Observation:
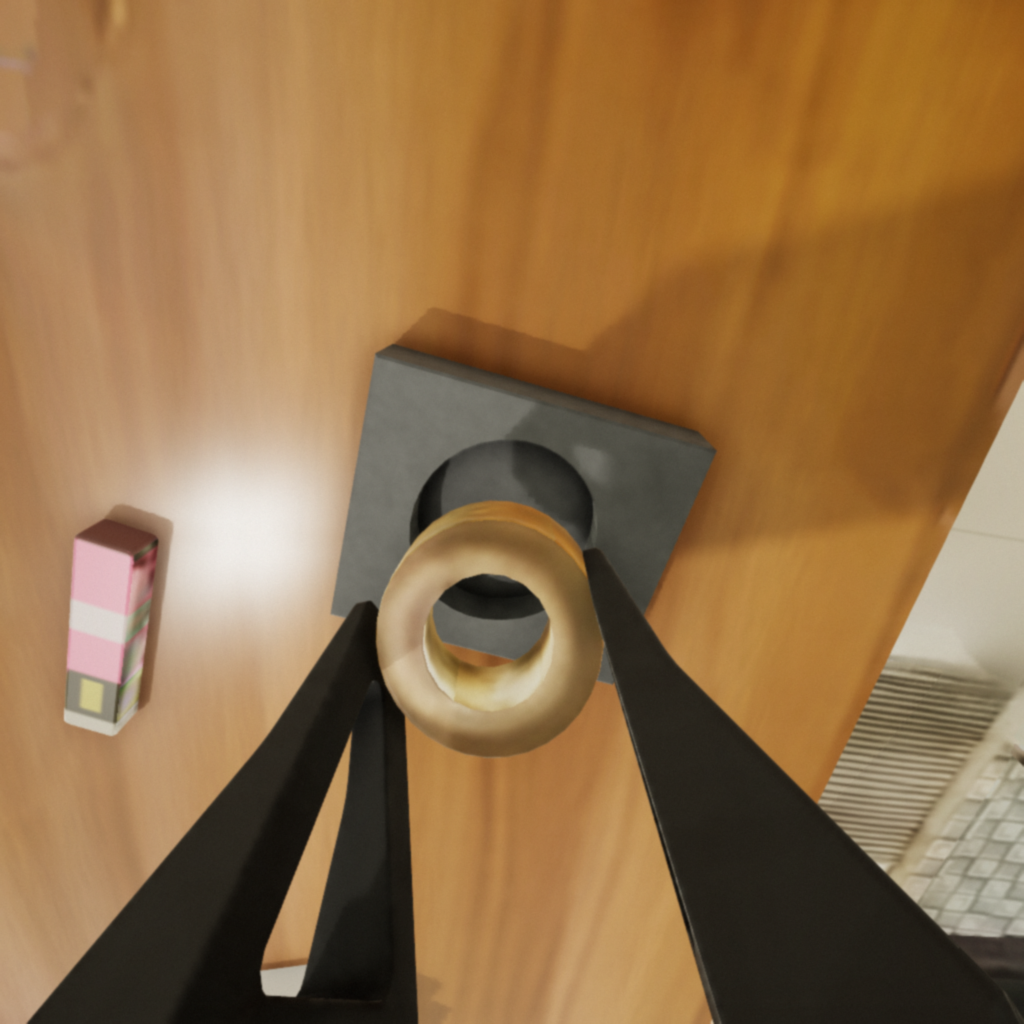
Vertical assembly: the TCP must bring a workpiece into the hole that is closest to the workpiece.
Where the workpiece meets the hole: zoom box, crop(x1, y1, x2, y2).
crop(300, 320, 770, 790)
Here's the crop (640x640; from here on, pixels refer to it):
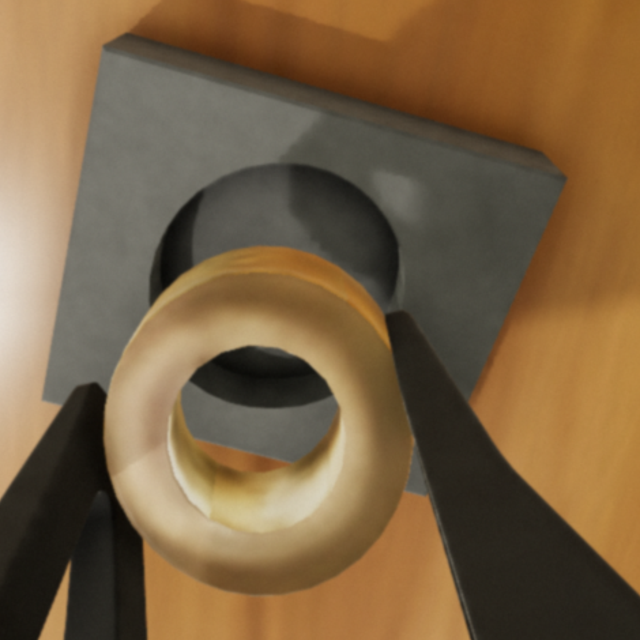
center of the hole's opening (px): (274, 294)
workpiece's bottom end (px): (258, 393)
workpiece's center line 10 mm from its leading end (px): (250, 419)
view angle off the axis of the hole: 26 deg
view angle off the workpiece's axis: 22 deg
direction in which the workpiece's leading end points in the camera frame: [0.08, -0.20, 0.98]
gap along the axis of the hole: 29 mm
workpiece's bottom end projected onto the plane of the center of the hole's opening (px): (270, 306)
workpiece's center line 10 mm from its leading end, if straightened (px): (253, 432)

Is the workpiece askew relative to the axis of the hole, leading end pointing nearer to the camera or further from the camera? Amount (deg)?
further, 11 deg

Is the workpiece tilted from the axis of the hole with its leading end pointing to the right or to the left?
right

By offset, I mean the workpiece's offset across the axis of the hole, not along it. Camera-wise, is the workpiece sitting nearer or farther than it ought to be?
farther

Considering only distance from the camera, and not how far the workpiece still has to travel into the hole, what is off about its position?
It is too far from the camera
